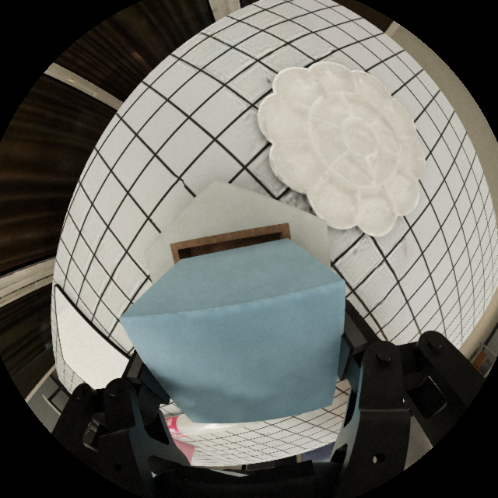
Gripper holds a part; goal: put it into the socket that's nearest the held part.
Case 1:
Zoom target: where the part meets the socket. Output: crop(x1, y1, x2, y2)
crop(120, 180, 410, 470)
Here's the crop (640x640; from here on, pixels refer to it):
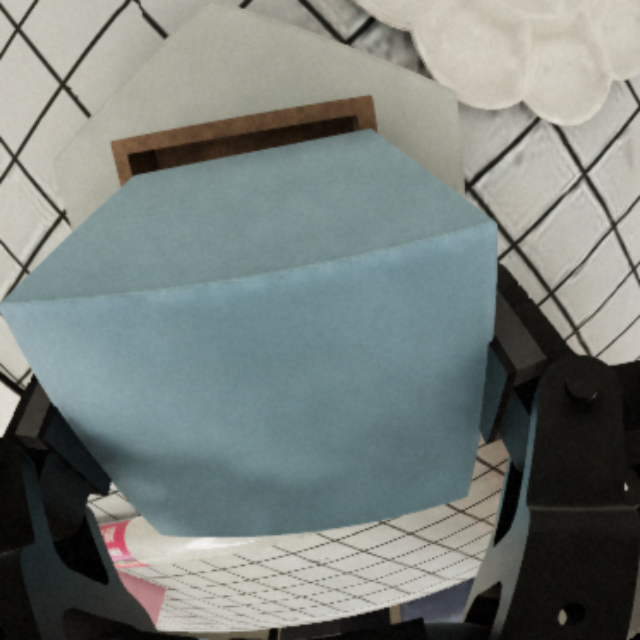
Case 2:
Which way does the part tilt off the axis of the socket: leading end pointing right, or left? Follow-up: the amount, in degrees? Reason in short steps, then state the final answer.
Leading end at (274, 261)
50 mm back along its center line: (277, 372)
If it were straight, that would be at (252, 368)
The difference has a component of 25.1 px right
At about 4.9 px/mm, that's 25.1 / 4.9 = 5.1 mm
Its back end leans asin(5.1 / 50) = 6° that way, so its leading end points left
=> 6° left
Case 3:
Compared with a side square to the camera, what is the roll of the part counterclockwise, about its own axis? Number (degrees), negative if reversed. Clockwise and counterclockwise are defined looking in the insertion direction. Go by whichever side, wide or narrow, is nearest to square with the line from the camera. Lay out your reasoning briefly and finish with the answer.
Across its leading end, its midline runs from (166, 278) to (386, 237)
Square to the camera, that would run from (161, 260) to (387, 256)
So it's rolled about 10° counterclockwise
=> 10
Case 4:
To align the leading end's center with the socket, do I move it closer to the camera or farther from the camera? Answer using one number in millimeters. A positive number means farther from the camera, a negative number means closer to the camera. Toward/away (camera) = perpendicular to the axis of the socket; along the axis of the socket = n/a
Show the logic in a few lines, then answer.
Leading end at (274, 261), socket at (258, 246)
Gap along the axis ≈ 5.7 mm
Pushed straight in, it lands at (276, 253)
Its miss has a component of 1.9 px farther from the camera
Scale that way ≈ 2.76 px/mm
Offset = 1.9 / 2.76 = 0.7 mm
=> -0.7
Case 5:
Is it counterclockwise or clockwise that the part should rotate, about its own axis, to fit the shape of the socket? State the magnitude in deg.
1° clockwise
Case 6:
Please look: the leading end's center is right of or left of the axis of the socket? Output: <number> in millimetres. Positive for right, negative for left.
6.1
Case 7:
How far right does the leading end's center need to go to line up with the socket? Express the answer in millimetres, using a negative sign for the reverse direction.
-6.1
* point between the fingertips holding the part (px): (267, 313)
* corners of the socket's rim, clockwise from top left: (126, 154), (358, 114), (382, 323), (182, 342)
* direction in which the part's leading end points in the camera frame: [-0.03, -0.22, 0.97]
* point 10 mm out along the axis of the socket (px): (254, 260)
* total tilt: 6°
